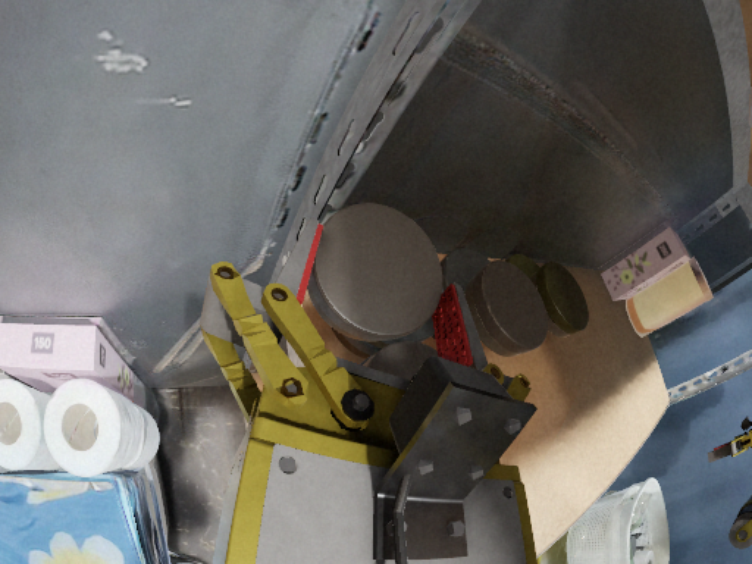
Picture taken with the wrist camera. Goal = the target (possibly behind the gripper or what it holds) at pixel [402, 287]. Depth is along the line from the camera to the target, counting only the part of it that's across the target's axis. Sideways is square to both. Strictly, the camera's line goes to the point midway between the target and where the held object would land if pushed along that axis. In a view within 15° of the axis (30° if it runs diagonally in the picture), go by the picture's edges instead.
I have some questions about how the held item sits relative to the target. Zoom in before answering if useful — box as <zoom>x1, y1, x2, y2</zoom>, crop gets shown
<zoom>220, 140, 540, 460</zoom>
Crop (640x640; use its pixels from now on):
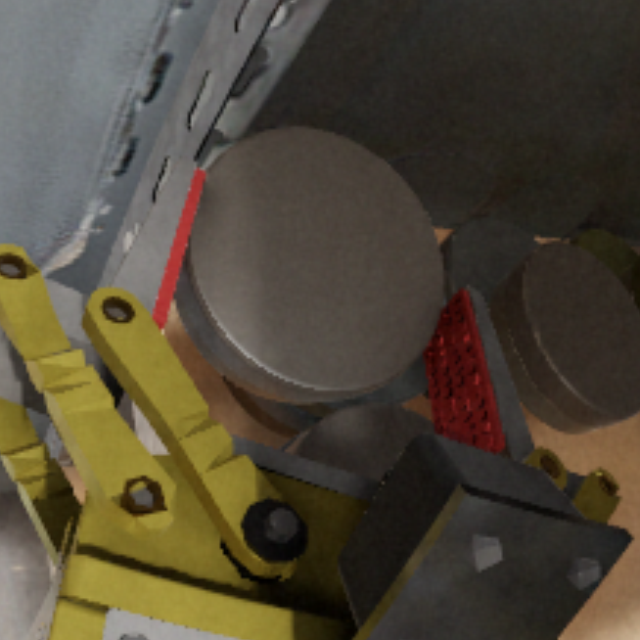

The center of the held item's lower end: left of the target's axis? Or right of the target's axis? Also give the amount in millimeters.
Left, 20.5 mm

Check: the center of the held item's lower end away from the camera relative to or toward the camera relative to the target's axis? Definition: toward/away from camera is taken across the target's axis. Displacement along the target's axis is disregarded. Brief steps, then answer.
Leading end at (292, 279), target at (363, 296)
Gap along the axis ≈ 15.4 mm
Pushed straight on, it lands at (271, 302)
Its miss has a component of 69.1 px toward the camera
Scale that way ≈ 2.28 px/mm
Offset = 69.1 / 2.28 = 30.3 mm
=> Toward

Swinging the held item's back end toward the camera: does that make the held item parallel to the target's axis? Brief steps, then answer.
If it were straight, the held item would be seen about 40° from end-on
It's seen about 29° from end-on
Its back end leans 40 - 29 = 11° toward the camera, so its leading end points away from the camera
=> No

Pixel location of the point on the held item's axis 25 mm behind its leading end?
(327, 251)

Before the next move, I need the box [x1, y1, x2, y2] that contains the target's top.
[260, 204, 452, 401]
